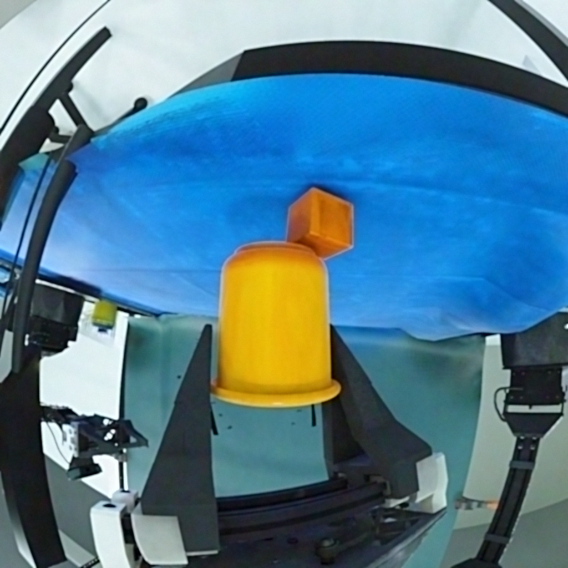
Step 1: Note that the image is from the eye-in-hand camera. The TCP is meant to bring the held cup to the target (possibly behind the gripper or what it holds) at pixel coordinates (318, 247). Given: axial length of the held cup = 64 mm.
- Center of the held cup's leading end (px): (274, 254)
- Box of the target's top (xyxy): [283, 232, 354, 260]
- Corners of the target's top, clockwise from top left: (283, 248), (309, 232), (354, 247), (324, 260)
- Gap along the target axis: 7.2 mm
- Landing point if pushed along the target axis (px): (276, 240)
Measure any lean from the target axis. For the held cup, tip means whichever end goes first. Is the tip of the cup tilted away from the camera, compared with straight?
No
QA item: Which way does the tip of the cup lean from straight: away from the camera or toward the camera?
The tip leans 5° toward the camera.
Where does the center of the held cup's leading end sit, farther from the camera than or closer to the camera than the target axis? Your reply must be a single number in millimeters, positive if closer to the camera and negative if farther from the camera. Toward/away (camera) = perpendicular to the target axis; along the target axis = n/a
5.0
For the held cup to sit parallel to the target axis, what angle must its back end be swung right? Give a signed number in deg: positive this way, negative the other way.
-5
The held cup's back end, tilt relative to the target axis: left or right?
Right
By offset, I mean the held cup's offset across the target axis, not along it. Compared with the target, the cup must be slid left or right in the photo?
Right
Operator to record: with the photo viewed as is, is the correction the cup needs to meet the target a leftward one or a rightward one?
Rightward
